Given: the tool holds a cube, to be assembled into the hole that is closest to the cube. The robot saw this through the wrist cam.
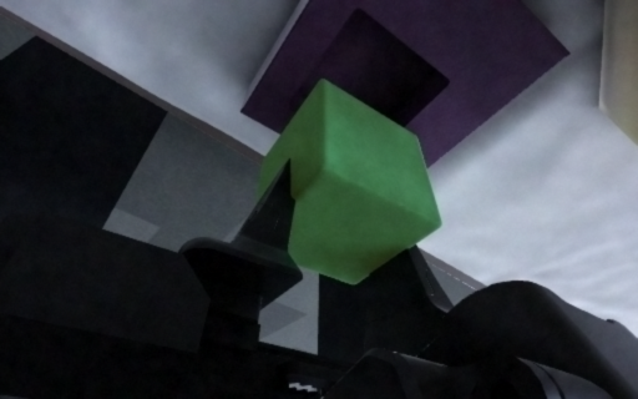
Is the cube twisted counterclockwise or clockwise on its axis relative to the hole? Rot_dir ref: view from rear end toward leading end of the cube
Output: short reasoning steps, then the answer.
Across its leading end, its midline runs from [288, 121] to [380, 170]
Matched to the hole, that would run from [289, 120] to [379, 171]
So it's rolled about 2° counterclockwise
Final answer: Counterclockwise
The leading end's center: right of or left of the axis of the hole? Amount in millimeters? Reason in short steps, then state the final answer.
Leading end at [337, 147], hole at [365, 94]
Gap along the axis ≈ 16.4 mm
Pushed straight in, it lands at [336, 129]
Its miss has a component of 31.7 px left
Scale that way ≈ 1.85 px/mm
Offset = 31.7 / 1.85 = 17.1 mm
Final answer: Left, 17.1 mm
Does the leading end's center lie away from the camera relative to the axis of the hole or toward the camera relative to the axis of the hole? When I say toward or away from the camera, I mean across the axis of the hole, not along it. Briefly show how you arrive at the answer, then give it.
Leading end at [337, 147], hole at [365, 94]
Gap along the axis ≈ 16.4 mm
Pushed straight in, it lands at [336, 129]
Its miss has a component of 31.4 px away from the camera
Scale that way ≈ 1.59 px/mm
Offset = 31.4 / 1.59 = 19.7 mm
Final answer: Away
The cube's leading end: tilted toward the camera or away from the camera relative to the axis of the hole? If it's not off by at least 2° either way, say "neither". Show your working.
Leading end at [337, 147]
50 mm back along its center line: [340, 220]
If it were straight, that would be at [339, 219]
The difference has a component of 1.5 px away from the camera
At about 1.49 px/mm, that's 1.5 / 1.49 = 1.0 mm
Its rear end leans asin(1.0 / 50) = 1° that way, so its leading end points toward the camera
Final answer: neither
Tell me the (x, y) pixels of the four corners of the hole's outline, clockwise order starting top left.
[357, 5], [451, 81], [371, 158], [285, 107]
